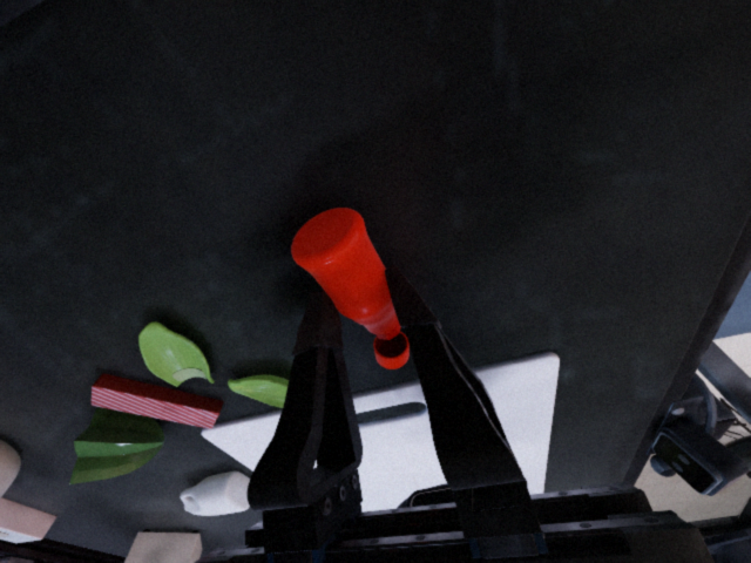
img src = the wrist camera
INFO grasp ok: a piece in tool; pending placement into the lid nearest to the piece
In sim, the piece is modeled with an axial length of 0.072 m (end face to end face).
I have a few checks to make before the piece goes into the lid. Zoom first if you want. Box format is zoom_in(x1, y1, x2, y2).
zoom_in(310, 220, 440, 350)
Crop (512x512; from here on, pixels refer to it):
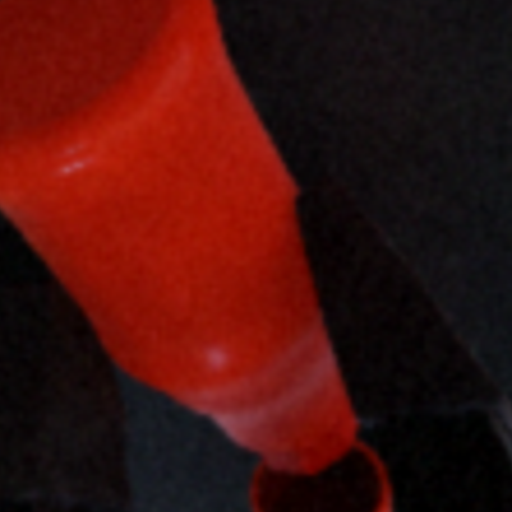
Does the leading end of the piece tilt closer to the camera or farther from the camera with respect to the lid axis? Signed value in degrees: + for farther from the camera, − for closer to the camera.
3
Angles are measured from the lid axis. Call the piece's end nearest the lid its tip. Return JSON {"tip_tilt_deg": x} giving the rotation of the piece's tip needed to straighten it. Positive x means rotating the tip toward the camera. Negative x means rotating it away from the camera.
{"tip_tilt_deg": 3}
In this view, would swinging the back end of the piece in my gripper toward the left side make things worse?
Yes
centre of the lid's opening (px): x=319, y=487
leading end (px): x=307, y=424
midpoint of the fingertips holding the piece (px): x=186, y=235
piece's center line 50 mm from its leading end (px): x=150, y=187
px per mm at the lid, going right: 6.9
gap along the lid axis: 13 mm
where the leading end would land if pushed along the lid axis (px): x=314, y=479
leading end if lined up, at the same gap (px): x=313, y=432
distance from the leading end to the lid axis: 2 mm
